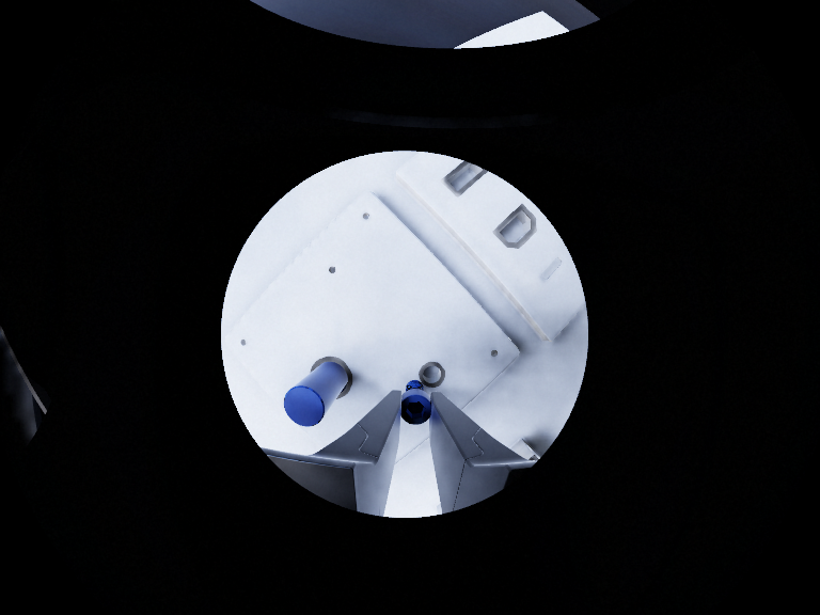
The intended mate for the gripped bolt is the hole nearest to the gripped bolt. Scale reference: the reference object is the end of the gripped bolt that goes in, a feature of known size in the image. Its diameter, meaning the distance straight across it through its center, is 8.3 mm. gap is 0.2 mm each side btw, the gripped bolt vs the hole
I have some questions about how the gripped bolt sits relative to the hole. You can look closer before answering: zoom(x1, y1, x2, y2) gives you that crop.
zoom(370, 320, 480, 430)
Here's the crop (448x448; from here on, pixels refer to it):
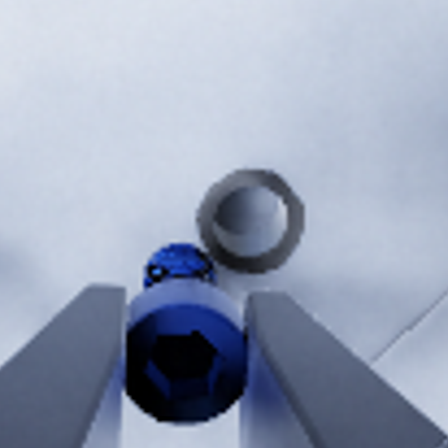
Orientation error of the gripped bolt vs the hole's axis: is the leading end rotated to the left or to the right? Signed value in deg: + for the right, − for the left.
+1
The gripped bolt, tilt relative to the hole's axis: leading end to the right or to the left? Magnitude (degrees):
right, 1°
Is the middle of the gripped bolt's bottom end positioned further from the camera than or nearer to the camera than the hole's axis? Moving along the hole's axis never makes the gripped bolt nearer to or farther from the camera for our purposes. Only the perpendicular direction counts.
further
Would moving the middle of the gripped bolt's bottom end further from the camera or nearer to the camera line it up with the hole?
nearer
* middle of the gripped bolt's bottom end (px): [179, 274]
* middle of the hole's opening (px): [251, 222]
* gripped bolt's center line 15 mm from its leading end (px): [182, 318]
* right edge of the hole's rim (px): [288, 213]
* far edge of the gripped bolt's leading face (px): [186, 307]
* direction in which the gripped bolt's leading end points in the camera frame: [0.00, -0.04, 1.00]
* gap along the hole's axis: 1.1 mm
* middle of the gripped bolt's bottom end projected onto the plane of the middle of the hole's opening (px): [179, 271]
